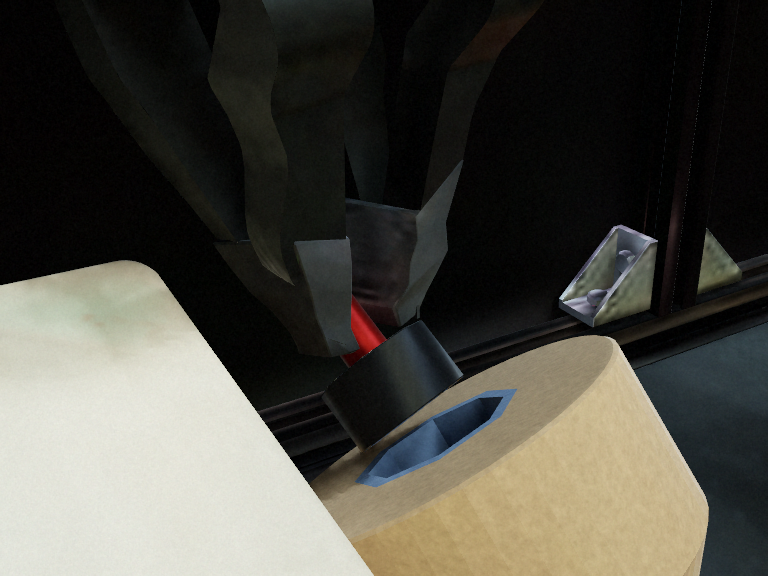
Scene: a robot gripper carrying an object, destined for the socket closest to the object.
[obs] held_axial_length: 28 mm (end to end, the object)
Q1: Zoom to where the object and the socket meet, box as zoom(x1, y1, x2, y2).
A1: zoom(270, 250, 560, 540)
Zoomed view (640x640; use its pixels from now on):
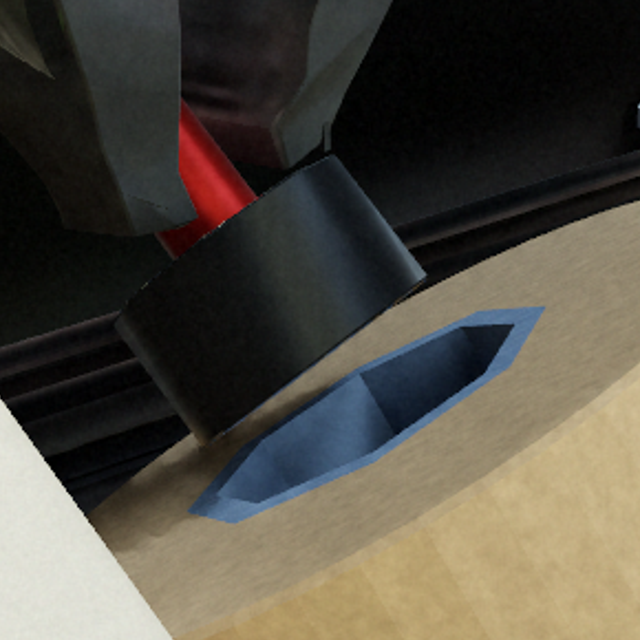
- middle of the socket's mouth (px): [365, 409]
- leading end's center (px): [316, 363]
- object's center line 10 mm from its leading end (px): [250, 276]
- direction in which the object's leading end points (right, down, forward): [0.60, 0.79, -0.14]
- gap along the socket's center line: 4 mm
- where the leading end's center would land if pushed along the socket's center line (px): [340, 404]
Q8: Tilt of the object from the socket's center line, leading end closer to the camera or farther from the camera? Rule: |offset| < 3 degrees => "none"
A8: closer
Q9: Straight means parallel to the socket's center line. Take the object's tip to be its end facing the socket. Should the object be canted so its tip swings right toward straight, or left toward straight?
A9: Left
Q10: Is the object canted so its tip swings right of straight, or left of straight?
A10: Right
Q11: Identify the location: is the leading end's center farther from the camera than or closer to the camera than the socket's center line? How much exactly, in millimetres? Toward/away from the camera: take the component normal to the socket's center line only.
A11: 7 mm farther
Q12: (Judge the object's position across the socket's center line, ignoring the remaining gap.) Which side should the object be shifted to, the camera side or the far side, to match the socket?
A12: The camera side, 7 mm.
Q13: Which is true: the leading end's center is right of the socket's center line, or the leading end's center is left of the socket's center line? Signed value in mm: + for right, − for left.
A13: -2
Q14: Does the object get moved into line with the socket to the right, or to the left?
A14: right
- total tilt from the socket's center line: 12 degrees
